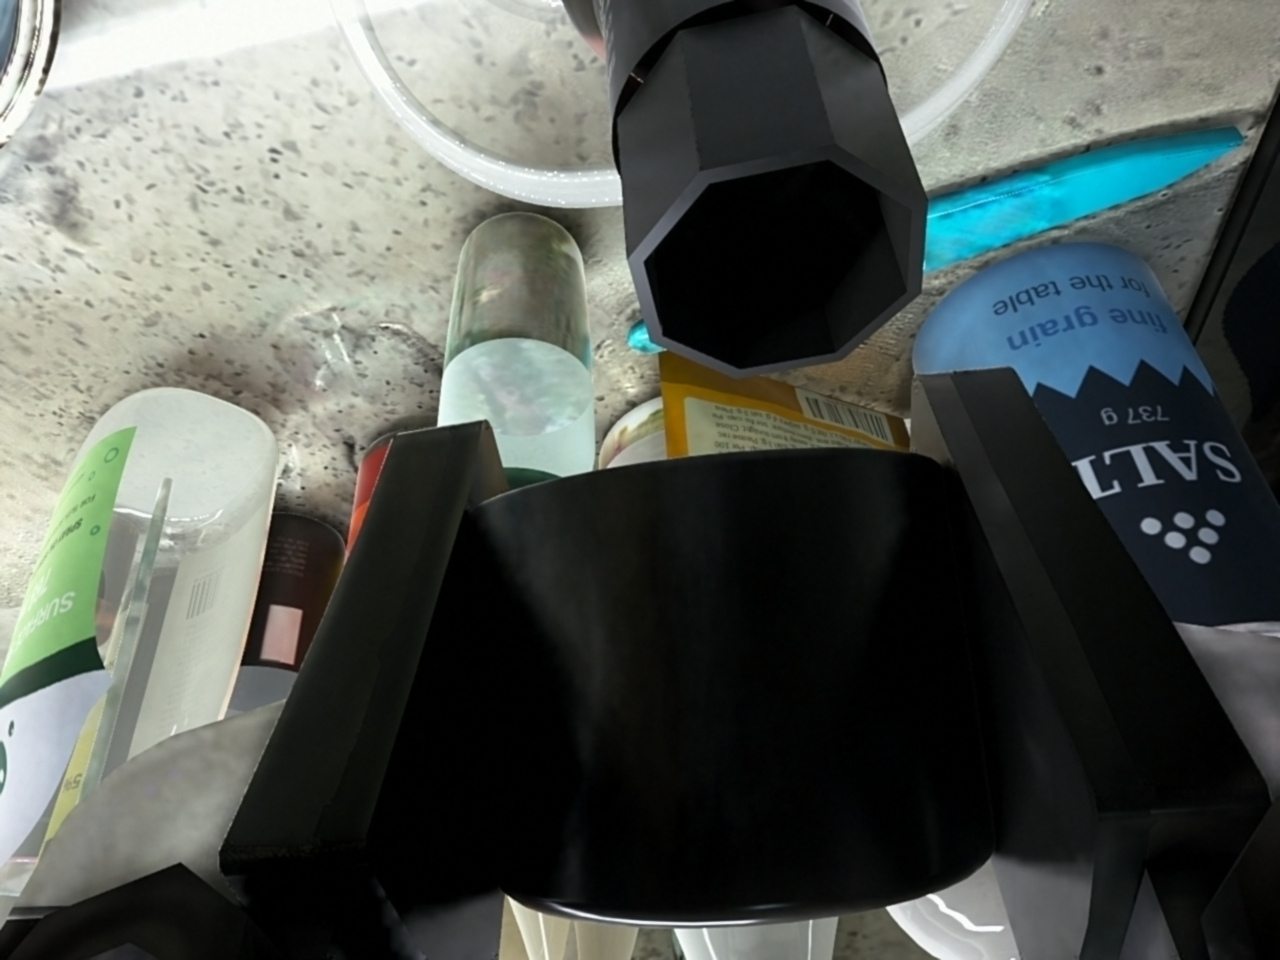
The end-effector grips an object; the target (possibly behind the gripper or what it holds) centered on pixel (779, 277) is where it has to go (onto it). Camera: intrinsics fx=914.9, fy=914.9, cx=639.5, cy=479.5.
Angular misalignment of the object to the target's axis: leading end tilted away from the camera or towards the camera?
Towards
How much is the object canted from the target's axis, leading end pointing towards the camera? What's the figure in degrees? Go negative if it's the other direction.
24
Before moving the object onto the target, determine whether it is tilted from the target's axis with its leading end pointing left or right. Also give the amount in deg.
Right, 2°
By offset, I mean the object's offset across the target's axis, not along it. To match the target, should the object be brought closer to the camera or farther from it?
Farther
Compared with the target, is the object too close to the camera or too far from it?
Too close
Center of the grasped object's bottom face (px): x=698, y=500
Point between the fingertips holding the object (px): x=705, y=497
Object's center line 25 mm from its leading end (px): x=736, y=860
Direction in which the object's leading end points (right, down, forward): [-0.09, -0.98, 0.19]
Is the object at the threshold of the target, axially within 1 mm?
No
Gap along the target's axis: 27.6 mm
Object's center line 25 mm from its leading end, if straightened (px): x=739, y=861
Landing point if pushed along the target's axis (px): x=670, y=247
